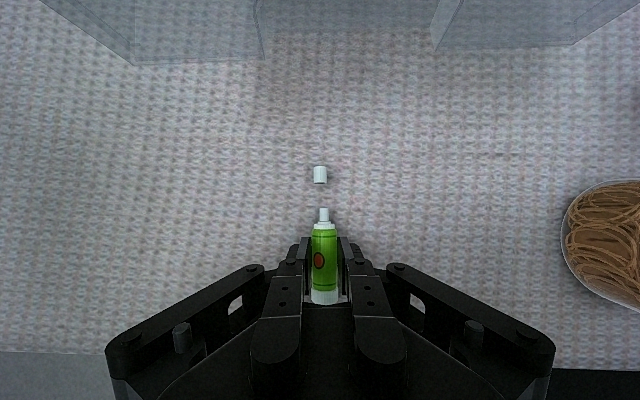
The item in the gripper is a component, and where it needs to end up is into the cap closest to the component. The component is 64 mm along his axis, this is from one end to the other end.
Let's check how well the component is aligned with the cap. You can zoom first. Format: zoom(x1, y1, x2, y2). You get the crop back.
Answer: zoom(250, 150, 360, 260)
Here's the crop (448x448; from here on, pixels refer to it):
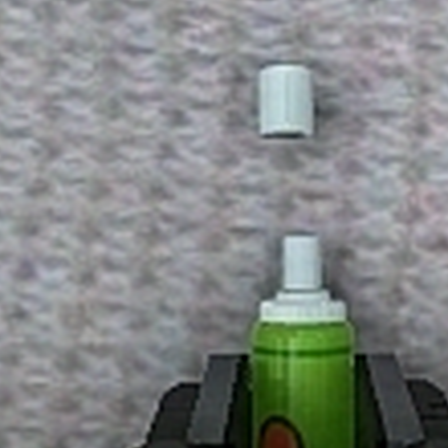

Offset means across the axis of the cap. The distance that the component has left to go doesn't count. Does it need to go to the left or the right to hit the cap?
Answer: left

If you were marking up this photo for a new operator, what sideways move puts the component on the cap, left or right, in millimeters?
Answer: Left, 3 mm

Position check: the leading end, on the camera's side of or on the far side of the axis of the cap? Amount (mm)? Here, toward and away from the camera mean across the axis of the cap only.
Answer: Hard to tell from this view: probably between 12 mm to the camera's side and 14 mm to the far side. I'd look again from closer, or from another side.
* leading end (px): (301, 237)
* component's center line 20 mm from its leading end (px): (302, 352)
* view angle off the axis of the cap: 84°
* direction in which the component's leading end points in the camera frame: [-0.01, -1.00, 0.04]
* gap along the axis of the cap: 18 mm
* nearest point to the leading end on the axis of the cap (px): (286, 237)
